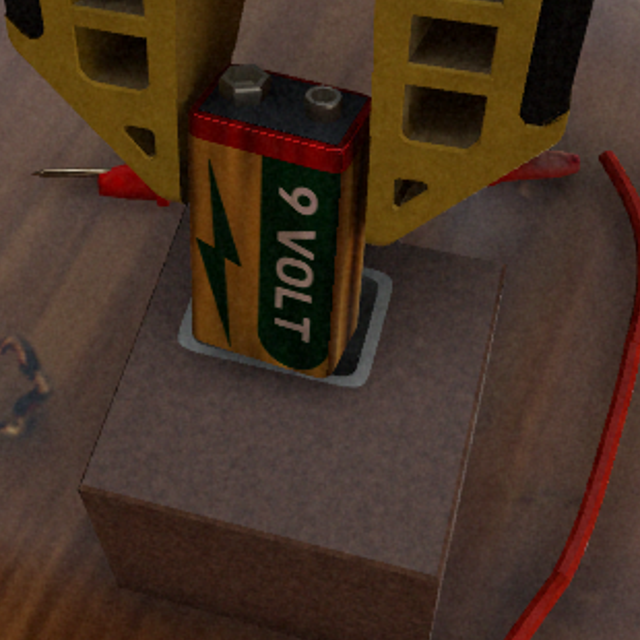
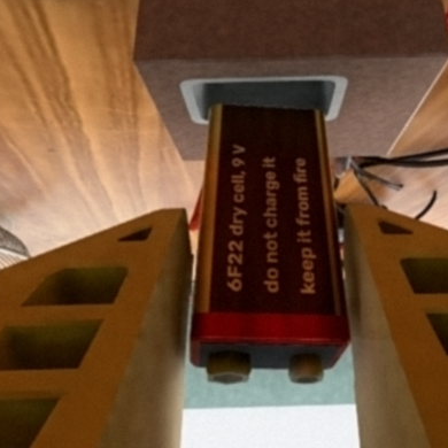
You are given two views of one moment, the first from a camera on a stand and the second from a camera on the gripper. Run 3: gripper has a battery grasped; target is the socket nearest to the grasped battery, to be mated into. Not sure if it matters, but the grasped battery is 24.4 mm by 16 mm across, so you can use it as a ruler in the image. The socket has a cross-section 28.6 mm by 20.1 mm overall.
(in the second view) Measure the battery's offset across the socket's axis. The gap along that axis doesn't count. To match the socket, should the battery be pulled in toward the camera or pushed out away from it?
Pulled in
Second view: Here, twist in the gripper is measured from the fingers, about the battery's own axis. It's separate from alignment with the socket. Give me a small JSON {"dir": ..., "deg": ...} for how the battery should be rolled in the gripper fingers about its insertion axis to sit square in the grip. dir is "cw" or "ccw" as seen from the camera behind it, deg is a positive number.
{"dir": "ccw", "deg": 7}
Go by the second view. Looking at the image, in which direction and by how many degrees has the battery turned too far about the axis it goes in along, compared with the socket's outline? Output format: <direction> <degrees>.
clockwise 6
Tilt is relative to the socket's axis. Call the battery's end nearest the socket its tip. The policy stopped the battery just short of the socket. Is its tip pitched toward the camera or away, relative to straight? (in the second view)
Its tip is pitched away from the camera.
